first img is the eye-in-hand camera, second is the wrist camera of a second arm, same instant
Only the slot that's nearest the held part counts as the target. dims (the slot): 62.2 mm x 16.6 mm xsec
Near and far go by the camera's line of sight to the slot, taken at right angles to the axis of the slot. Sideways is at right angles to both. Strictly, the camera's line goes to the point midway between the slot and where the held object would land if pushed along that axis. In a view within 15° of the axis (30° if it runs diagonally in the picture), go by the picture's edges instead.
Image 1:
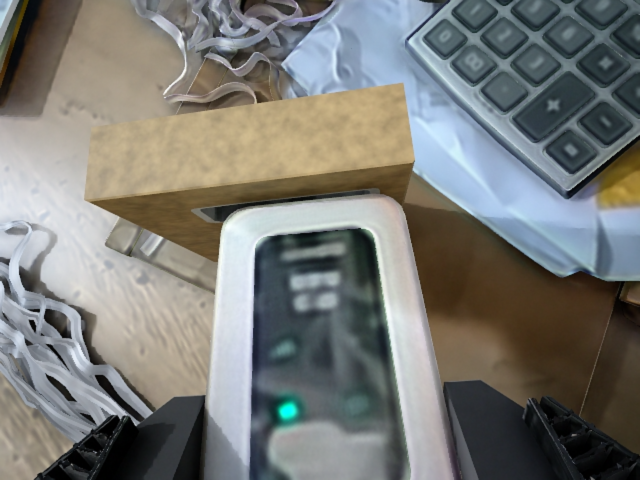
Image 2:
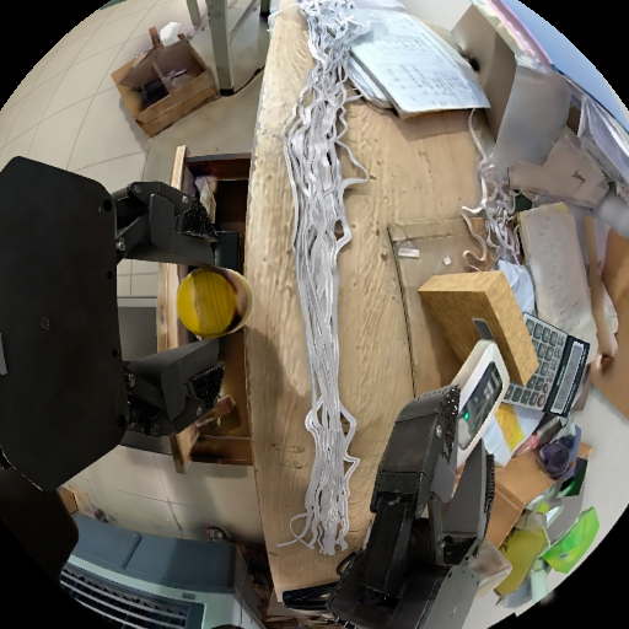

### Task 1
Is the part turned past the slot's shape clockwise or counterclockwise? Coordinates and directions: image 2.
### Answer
clockwise
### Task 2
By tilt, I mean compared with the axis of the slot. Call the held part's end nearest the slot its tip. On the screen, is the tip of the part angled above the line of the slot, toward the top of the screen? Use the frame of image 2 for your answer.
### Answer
Yes
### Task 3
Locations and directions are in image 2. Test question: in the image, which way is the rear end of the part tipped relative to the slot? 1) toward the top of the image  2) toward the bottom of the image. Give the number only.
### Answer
2
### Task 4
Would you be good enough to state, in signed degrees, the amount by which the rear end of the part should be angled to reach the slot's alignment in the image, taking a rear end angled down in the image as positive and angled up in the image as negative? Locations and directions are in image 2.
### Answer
-10°
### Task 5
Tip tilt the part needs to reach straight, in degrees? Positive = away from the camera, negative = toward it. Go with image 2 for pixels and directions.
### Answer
-9°
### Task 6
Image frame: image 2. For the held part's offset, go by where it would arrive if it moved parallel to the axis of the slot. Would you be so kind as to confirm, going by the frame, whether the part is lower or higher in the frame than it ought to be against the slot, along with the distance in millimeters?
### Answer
Lower, 11.5 mm
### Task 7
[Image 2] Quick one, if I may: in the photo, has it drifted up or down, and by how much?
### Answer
Down, 11.5 mm
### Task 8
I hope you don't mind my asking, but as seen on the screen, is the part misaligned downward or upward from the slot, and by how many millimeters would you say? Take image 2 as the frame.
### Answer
Downward, 11.5 mm
